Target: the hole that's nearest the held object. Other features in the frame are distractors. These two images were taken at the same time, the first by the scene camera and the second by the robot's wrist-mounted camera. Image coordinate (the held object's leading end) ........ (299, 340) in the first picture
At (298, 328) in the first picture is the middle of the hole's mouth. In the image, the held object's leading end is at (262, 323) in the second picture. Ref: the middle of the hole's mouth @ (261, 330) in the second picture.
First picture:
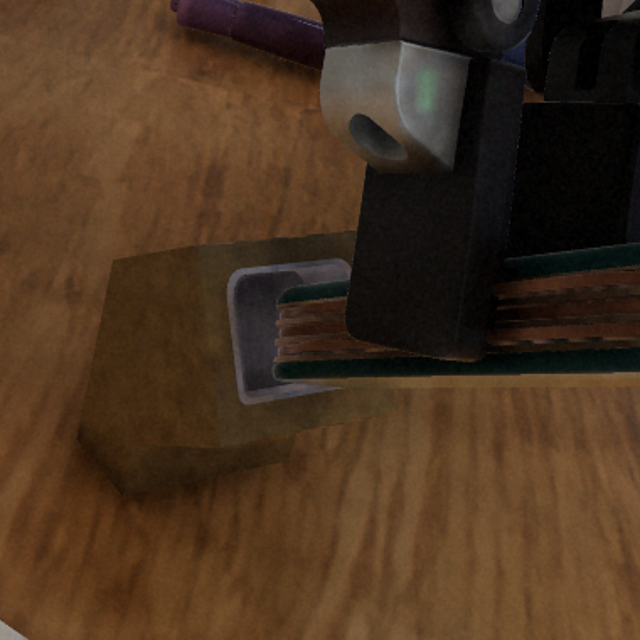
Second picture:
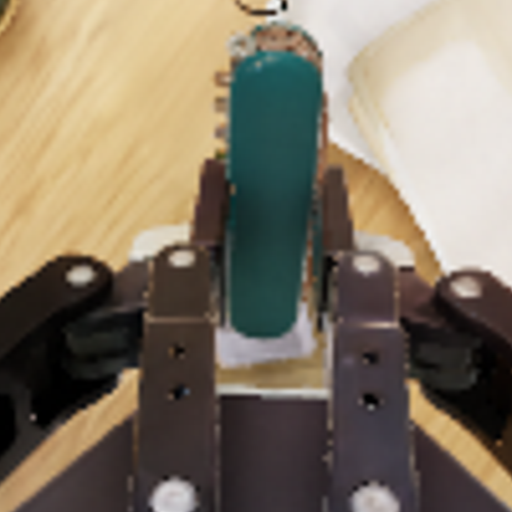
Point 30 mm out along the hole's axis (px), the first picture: (425, 319)
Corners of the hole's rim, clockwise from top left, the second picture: (211, 309), (297, 297), (313, 352), (221, 366)
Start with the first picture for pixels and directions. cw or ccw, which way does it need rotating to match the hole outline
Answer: ccw
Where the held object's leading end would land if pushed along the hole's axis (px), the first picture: (296, 340)
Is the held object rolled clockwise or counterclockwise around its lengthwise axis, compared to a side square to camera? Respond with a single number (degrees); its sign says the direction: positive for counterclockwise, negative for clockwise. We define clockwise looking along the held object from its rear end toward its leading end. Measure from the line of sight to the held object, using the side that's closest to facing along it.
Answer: -8
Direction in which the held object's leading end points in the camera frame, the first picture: [-0.50, 0.11, 0.86]
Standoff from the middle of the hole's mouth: 1 mm
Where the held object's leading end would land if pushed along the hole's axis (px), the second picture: (262, 324)
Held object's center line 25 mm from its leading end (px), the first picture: (400, 334)
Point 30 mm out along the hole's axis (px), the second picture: (261, 256)
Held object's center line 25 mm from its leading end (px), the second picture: (264, 261)
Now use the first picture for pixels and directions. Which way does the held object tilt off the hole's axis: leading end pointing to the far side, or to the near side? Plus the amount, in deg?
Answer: Far side, 1 deg
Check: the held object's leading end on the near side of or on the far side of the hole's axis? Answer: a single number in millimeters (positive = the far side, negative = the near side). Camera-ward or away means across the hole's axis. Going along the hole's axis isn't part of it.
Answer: -1
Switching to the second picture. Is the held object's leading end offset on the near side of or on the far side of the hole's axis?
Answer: Far side
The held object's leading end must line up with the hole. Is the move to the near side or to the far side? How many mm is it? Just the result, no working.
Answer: Near side, 2 mm
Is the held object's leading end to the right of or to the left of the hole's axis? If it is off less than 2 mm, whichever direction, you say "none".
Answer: none
